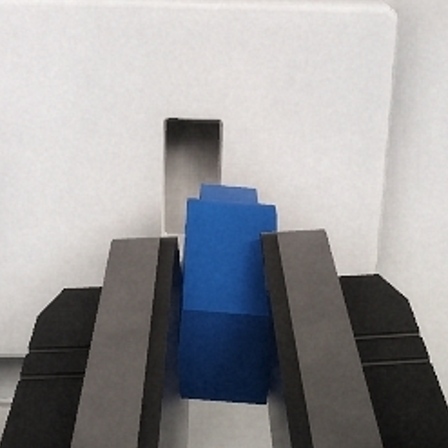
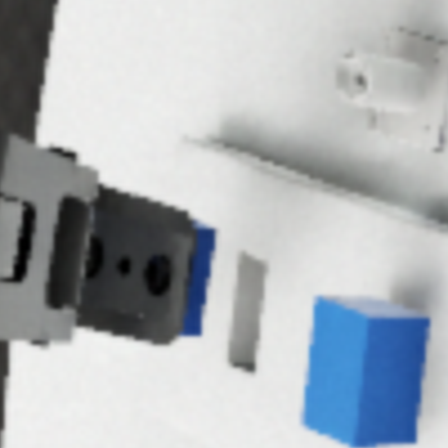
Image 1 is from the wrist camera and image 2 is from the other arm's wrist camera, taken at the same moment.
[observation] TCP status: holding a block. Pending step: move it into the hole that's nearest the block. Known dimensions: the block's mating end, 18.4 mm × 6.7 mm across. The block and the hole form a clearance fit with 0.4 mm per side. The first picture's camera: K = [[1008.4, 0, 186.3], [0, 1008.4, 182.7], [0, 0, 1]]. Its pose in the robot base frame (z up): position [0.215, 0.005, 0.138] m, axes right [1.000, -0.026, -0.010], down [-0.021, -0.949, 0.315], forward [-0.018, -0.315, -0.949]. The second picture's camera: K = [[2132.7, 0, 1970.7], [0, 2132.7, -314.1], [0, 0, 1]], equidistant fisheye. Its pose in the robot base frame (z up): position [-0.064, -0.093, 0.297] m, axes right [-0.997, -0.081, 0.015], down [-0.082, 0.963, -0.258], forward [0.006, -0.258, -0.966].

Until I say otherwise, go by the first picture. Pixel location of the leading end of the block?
(221, 257)
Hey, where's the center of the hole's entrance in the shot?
(191, 191)
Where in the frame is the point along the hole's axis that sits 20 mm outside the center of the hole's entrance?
(190, 250)
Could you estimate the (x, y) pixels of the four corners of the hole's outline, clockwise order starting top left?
(162, 120), (221, 120), (219, 260), (163, 260)
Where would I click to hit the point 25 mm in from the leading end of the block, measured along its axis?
(224, 354)
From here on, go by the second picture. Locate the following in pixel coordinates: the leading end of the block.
(196, 276)
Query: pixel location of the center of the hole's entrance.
(246, 313)
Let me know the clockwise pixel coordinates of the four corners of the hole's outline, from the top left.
(238, 252), (266, 262), (255, 374), (226, 363)
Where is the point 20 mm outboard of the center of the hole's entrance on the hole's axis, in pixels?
(166, 310)
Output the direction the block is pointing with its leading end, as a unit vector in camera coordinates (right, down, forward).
[-0.03, 0.25, 0.97]
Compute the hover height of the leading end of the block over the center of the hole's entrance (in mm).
9.9 mm
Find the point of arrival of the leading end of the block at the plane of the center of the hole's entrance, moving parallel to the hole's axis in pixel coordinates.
(235, 278)
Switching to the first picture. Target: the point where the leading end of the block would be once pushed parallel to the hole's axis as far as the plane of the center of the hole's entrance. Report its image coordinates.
(220, 228)
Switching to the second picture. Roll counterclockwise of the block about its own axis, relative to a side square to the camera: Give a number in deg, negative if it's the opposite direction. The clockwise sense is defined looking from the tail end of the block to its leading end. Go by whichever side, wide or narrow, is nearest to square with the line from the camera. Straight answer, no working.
-16
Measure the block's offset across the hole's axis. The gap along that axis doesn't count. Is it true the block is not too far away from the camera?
No
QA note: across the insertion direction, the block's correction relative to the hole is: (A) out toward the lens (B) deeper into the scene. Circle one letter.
A
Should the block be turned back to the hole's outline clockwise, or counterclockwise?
counterclockwise
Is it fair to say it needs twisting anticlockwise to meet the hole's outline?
Yes
